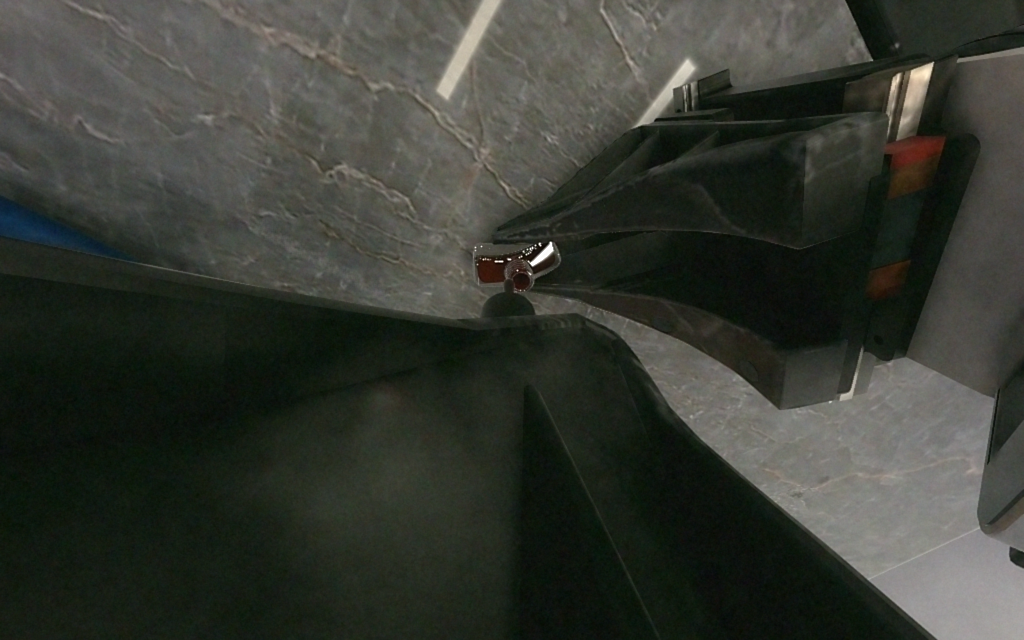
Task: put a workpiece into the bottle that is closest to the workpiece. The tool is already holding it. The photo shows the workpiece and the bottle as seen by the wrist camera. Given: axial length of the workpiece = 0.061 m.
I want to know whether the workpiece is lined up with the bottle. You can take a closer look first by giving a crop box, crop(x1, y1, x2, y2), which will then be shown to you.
crop(430, 210, 550, 330)
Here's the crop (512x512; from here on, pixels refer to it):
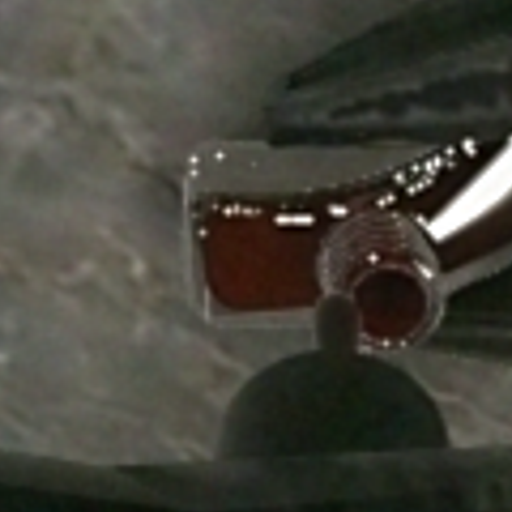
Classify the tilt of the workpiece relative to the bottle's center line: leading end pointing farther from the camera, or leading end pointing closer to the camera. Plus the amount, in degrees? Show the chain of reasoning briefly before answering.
Leading end at (336,311)
20 mm back along its center line: (332,424)
If it were straight, that would be at (361,425)
The difference has a component of 7.7 px closer to the camera
At about 13.26 px/mm, that's 7.7 / 13.26 = 0.6 mm
Its back end leans asin(0.6 / 20) = 2° that way, so its leading end points farther from the camera
So: Farther, 2°
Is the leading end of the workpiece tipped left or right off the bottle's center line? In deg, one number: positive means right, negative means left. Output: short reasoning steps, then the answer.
Leading end at (336,311)
20 mm back along its center line: (332,424)
If it were straight, that would be at (361,425)
The difference has a component of 27.4 px left
At about 14.93 px/mm, that's 27.4 / 14.93 = 1.8 mm
Its back end leans asin(1.8 / 20) = 5° that way, so its leading end points right
So: 5
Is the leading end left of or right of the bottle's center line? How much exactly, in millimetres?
Left, 4.5 mm
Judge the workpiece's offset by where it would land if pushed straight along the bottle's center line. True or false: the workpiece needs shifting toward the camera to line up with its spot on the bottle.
False
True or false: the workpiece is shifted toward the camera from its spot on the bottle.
True
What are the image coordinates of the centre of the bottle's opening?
(388,304)
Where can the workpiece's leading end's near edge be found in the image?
(330,288)
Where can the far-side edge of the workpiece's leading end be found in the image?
(342,333)
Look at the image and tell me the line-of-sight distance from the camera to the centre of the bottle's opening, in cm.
13.6 cm
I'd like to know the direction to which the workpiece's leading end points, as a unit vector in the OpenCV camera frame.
[0.01, -0.48, 0.88]
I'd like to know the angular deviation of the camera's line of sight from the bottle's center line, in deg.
23°
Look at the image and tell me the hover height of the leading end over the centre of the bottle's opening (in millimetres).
23.4 mm
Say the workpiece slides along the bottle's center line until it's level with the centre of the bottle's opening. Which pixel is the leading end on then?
(316,216)
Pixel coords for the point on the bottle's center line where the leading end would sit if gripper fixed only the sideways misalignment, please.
(420,411)
